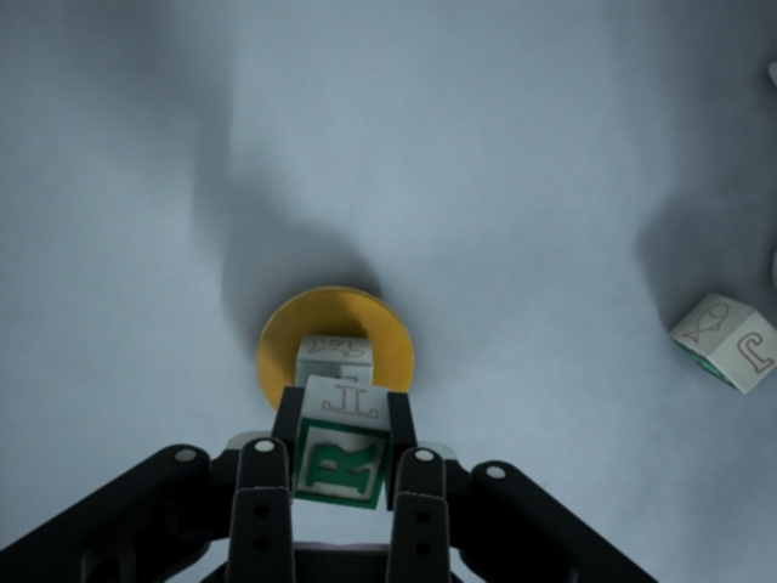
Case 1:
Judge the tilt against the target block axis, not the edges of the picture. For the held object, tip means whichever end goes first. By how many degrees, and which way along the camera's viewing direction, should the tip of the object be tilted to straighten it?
2° away from the camera
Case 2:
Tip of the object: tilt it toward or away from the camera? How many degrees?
Away, 2°
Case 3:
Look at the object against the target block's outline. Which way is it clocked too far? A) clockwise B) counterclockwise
A
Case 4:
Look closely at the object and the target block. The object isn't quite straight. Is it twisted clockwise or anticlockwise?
clockwise
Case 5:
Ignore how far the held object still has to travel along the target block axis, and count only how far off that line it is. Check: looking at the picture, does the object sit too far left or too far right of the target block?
Too far right
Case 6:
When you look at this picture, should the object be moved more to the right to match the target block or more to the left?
left
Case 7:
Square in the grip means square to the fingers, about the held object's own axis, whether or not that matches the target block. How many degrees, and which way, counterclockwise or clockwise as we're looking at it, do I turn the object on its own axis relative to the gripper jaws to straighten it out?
7 degrees counterclockwise
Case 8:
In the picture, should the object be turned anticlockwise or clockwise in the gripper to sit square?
anticlockwise
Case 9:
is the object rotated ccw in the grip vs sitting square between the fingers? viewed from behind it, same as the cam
no
